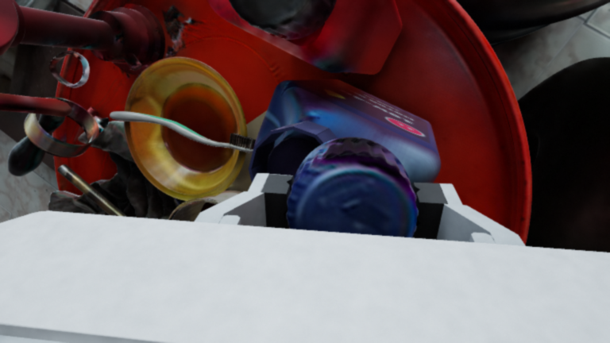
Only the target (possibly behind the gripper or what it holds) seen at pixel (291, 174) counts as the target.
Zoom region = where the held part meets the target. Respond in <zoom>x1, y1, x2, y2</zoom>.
<zoom>150, 3, 490, 343</zoom>
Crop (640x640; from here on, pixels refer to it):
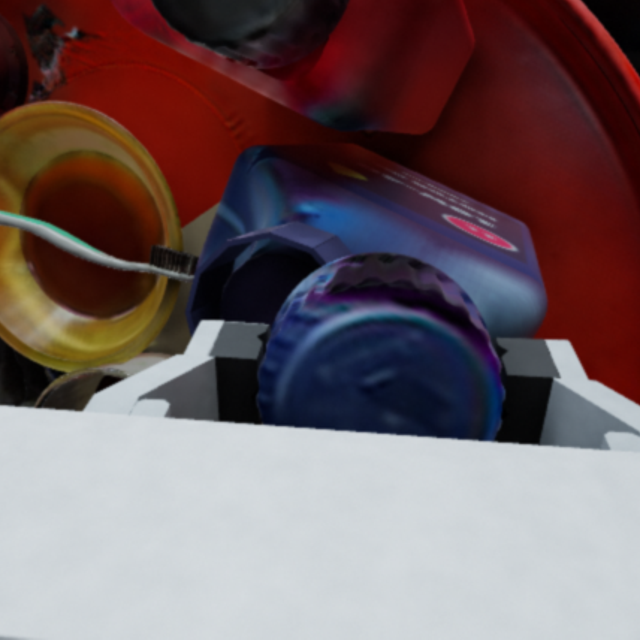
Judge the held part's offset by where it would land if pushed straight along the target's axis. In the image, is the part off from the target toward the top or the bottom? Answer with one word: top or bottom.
bottom
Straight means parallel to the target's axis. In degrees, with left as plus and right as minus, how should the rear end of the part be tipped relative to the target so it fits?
+11°
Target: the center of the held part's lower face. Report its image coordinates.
(377, 361)
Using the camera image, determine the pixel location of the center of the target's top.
(266, 322)
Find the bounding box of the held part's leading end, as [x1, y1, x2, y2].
[268, 252, 489, 462]
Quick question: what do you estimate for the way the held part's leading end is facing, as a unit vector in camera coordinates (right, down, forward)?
[0.12, -0.23, 0.97]
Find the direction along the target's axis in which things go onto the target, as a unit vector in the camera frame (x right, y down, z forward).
[0.30, -0.24, 0.92]
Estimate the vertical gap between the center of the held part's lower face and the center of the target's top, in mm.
5.0 mm
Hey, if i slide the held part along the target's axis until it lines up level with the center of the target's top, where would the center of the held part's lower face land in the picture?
(381, 354)
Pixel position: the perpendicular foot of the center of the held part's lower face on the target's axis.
(259, 327)
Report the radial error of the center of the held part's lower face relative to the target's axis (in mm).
28.0 mm
